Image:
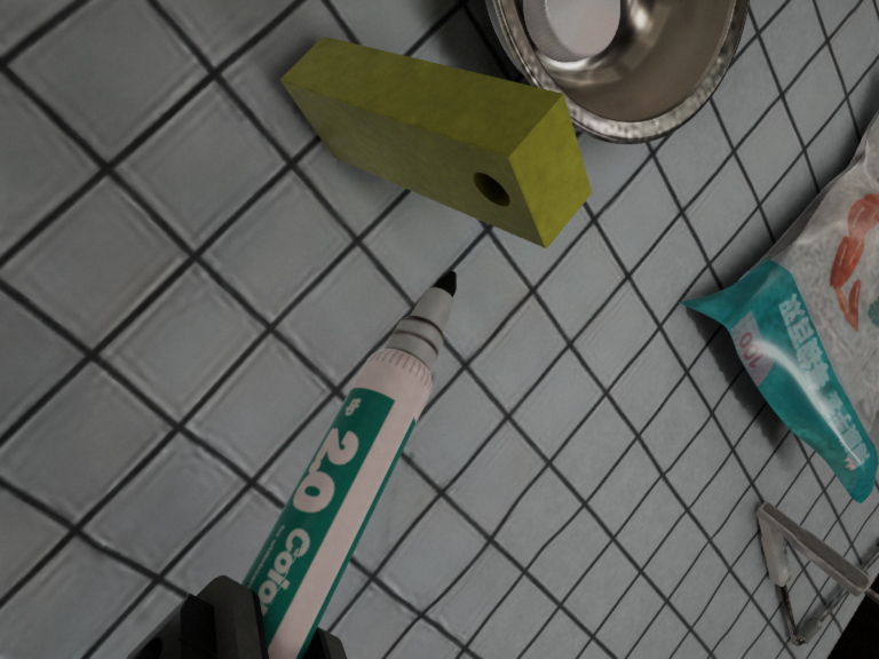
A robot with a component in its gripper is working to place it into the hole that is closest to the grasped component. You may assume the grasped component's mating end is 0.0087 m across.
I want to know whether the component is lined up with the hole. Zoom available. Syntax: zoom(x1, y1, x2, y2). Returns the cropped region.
zoom(320, 110, 650, 440)
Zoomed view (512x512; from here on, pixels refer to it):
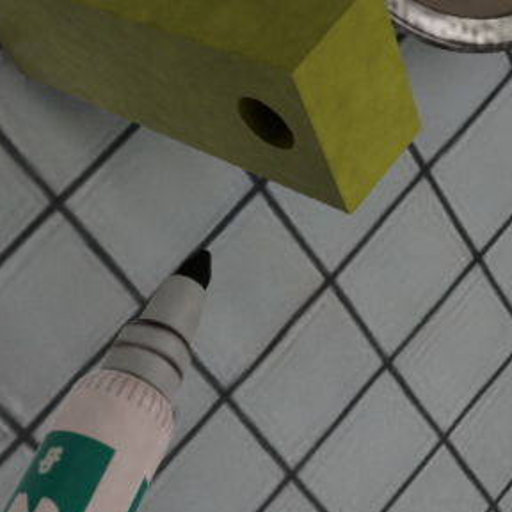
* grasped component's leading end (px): (206, 251)
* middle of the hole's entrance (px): (265, 123)
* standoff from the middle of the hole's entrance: 27.0 mm
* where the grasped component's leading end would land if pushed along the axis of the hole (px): (308, 132)
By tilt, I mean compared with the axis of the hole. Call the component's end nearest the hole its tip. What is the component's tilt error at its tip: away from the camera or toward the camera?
The tip is off by 19° away from the camera.
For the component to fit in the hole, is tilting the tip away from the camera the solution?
No
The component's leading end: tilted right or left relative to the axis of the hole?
left
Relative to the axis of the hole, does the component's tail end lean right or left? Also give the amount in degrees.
10 degrees right
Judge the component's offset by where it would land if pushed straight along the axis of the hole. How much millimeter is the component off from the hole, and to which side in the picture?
6.4 mm to the right
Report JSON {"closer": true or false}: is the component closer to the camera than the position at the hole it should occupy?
{"closer": true}
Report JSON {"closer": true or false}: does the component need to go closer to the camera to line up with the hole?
{"closer": false}
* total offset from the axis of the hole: 11.0 mm
